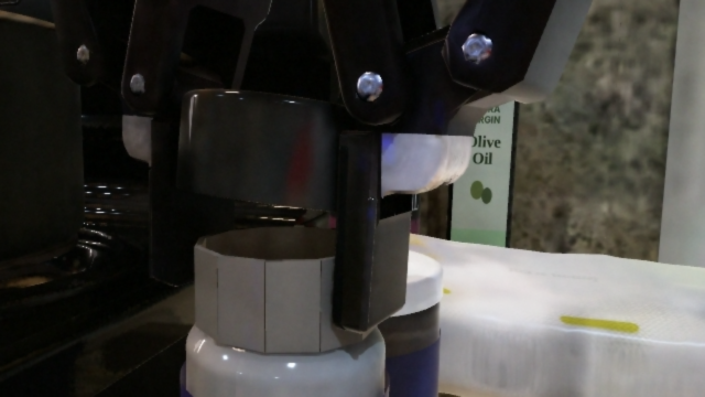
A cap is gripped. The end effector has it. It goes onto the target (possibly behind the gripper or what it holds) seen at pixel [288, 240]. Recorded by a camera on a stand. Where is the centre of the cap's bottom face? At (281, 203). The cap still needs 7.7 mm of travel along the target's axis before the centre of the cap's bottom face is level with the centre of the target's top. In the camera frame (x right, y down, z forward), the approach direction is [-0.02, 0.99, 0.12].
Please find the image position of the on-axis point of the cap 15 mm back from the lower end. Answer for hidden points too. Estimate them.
(287, 135)
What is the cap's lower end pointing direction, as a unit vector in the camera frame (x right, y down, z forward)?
[-0.10, 1.00, 0.02]
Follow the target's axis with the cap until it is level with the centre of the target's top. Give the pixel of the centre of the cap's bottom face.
(281, 238)
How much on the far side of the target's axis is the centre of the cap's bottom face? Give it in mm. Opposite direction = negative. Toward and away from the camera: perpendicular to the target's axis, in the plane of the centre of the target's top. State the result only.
2.8
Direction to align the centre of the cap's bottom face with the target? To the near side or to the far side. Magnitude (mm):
2.8 mm to the near side
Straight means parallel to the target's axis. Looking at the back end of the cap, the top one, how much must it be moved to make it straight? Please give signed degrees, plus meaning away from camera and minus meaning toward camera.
-5°
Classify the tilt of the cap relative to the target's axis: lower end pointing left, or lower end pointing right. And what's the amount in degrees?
5° left
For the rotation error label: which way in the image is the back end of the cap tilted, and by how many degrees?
Right, 5°
